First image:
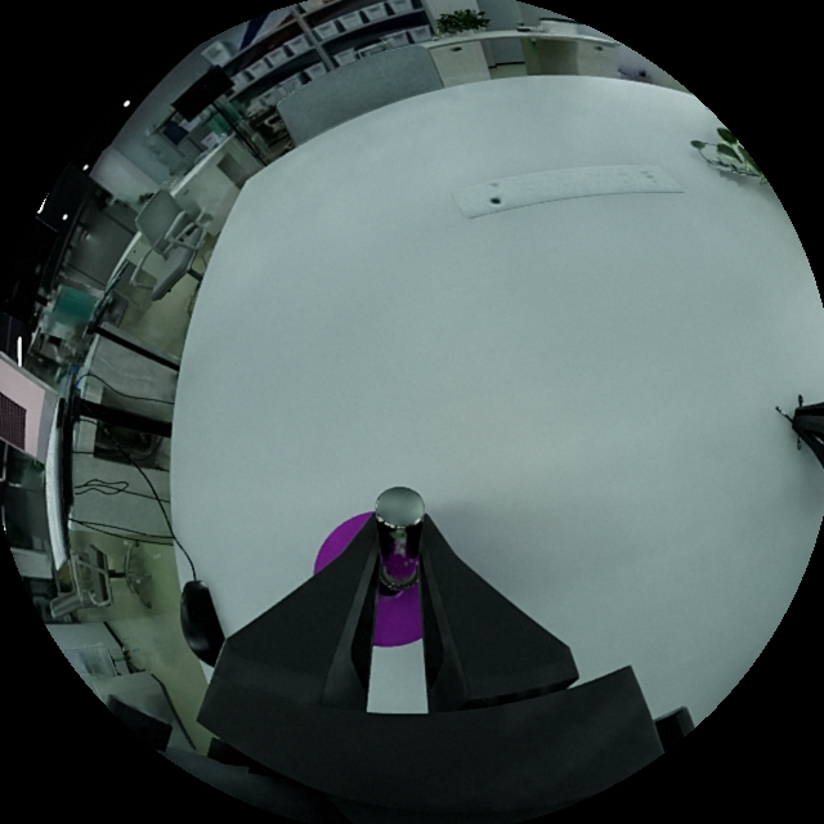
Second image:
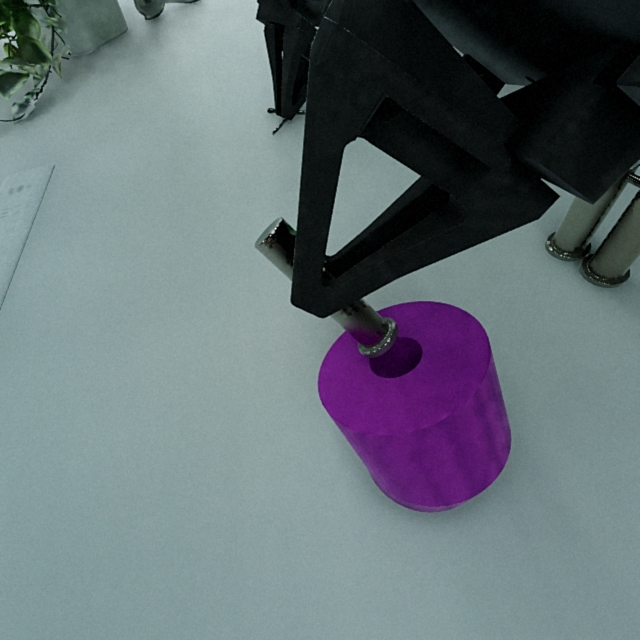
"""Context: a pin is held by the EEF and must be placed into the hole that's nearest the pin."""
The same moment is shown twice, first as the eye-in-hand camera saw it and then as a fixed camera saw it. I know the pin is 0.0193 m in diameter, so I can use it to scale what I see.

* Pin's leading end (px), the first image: [399, 572]
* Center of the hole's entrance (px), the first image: [384, 579]
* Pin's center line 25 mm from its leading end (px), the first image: [399, 554]
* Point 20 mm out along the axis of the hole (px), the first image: [380, 580]
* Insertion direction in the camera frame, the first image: [-0.02, 0.52, 0.85]
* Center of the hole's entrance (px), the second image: [395, 356]
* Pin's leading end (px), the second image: [380, 339]
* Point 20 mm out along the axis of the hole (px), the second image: [378, 321]
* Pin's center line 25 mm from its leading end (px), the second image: [341, 302]
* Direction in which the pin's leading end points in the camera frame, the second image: [0.68, 0.60, 0.42]
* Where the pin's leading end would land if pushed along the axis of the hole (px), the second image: [384, 347]
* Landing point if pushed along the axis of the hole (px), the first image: [399, 572]
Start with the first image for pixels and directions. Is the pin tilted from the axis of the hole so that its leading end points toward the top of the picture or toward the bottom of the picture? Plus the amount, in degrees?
17° down
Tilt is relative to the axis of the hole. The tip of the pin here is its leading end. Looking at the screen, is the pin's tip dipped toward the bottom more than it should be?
Yes
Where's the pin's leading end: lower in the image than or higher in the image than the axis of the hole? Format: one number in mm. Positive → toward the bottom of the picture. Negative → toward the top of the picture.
-3.7
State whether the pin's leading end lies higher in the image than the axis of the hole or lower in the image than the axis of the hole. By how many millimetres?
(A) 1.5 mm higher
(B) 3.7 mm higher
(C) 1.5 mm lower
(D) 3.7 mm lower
B
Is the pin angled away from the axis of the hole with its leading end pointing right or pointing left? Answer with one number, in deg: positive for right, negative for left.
-1
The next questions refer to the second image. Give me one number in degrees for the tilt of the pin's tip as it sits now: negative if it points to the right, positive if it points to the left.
-17°
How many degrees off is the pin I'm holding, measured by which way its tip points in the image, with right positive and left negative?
17°
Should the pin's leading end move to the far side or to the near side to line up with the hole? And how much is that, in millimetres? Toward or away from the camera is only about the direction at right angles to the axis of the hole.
8.0 mm to the near side
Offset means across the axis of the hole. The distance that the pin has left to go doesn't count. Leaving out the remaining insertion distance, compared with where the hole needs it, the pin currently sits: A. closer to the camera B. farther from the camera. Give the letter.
B
